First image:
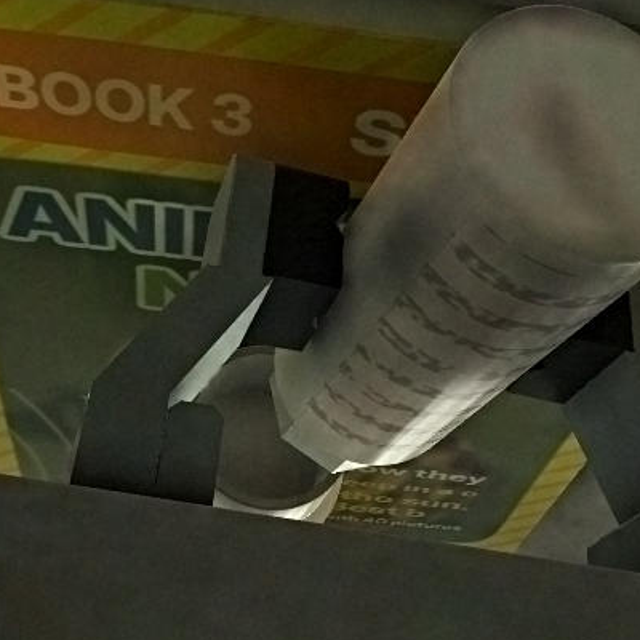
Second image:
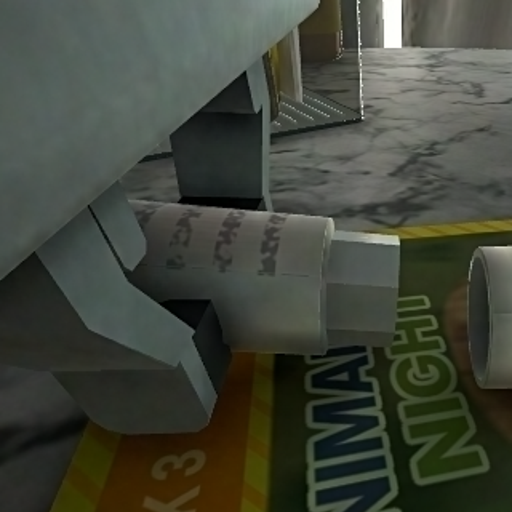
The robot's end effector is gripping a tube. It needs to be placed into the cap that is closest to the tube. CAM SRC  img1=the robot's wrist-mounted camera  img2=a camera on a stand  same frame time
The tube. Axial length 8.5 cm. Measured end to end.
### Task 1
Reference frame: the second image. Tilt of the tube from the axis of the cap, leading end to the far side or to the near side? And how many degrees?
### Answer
5 degrees to the far side

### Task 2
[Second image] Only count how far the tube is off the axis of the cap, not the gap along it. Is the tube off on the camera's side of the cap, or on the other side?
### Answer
the other side

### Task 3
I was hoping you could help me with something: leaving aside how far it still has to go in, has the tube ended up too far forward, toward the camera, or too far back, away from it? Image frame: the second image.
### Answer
back

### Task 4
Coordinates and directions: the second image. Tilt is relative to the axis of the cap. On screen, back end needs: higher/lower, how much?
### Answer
Lower, 5°

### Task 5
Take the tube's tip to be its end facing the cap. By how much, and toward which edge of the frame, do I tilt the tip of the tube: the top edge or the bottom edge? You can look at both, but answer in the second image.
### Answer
5° toward the top edge
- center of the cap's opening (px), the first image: (269, 424)
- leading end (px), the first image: (343, 397)
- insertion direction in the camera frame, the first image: [-0.34, 0.58, 0.74]
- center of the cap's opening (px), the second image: (477, 317)
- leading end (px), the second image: (395, 291)
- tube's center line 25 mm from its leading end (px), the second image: (274, 283)
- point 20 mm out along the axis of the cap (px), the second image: (379, 320)
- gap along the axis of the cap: 16.8 mm
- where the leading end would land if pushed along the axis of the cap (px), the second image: (472, 290)
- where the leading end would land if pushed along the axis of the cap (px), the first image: (312, 439)
